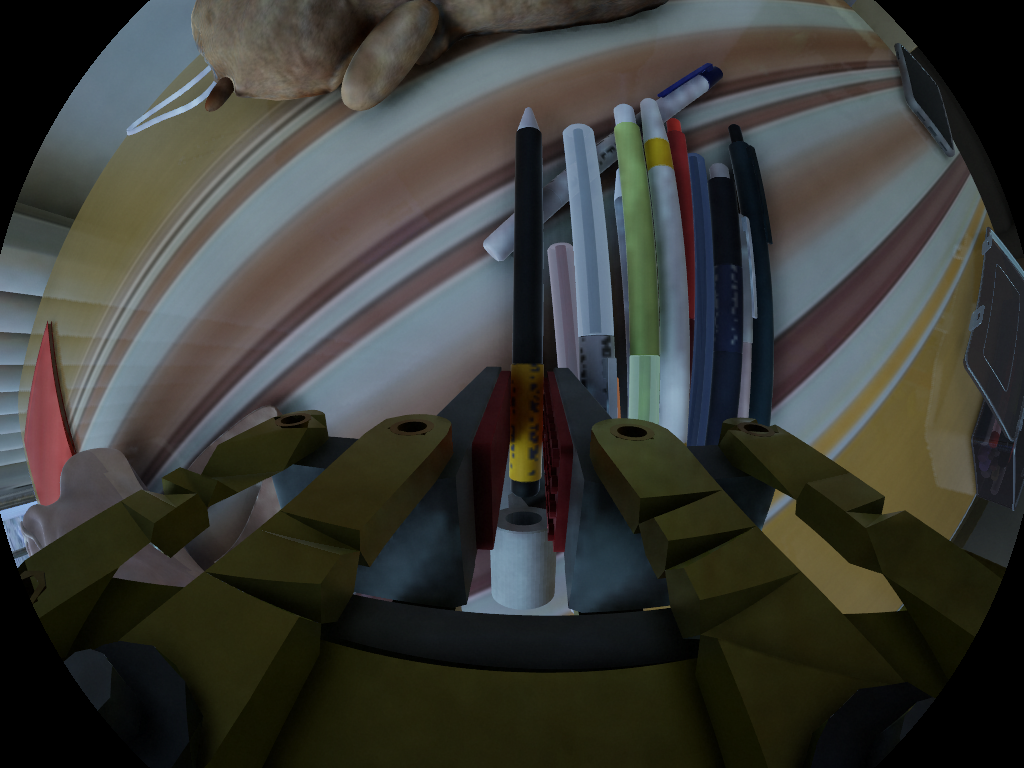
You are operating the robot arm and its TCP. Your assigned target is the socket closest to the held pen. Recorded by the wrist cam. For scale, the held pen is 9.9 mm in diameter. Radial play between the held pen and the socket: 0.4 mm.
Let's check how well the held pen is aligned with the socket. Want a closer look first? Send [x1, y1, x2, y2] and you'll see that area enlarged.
[420, 350, 600, 530]
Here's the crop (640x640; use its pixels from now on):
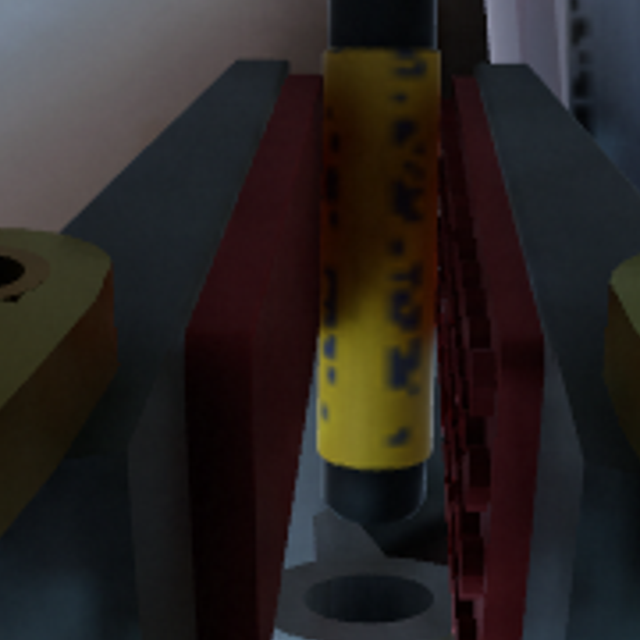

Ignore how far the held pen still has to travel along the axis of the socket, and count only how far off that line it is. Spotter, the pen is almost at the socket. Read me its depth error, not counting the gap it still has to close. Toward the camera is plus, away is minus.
-8.9 mm

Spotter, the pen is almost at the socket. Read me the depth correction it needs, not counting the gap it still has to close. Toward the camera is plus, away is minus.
+8.9 mm

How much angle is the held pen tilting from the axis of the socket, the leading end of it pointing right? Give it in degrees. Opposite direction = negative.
-1

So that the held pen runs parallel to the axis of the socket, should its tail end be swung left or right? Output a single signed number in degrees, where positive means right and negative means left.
-1
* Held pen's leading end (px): (373, 511)
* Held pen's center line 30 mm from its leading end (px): (379, 173)
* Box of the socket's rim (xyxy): [302, 574, 434, 623]
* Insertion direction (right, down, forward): [0.00, 1.00, 0.03]
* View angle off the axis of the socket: 67°
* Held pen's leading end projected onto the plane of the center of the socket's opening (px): (373, 559)
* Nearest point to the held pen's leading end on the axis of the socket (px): (368, 545)
